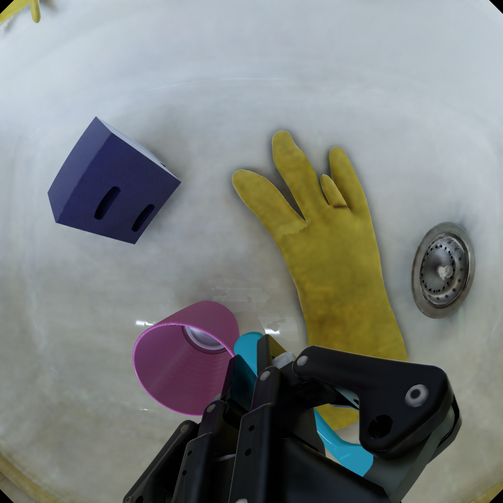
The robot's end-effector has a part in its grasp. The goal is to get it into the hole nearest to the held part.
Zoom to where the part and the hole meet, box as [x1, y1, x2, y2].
[100, 170, 340, 410]
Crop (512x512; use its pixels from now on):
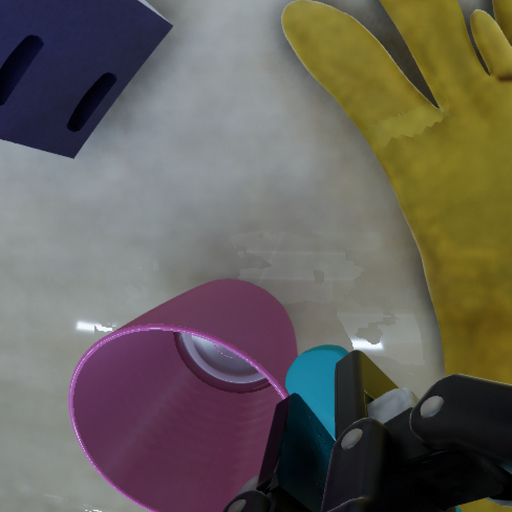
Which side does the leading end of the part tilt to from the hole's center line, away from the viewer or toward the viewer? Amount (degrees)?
6 degrees toward
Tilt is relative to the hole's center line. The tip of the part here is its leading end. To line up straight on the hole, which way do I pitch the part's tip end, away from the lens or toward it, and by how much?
Away from the lens, 6°
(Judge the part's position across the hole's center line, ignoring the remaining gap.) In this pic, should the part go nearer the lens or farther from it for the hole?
Nearer
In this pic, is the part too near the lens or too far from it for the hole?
Too far
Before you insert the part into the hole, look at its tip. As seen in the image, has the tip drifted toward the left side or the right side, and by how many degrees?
The right side, 7 degrees
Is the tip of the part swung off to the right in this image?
Yes.
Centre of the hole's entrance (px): (90, 102)
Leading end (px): (301, 353)
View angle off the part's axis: 89 degrees
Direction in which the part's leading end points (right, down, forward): [-0.60, -0.75, 0.27]
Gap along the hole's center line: 115 mm
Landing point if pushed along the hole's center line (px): (92, 114)
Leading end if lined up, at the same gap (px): (304, 346)
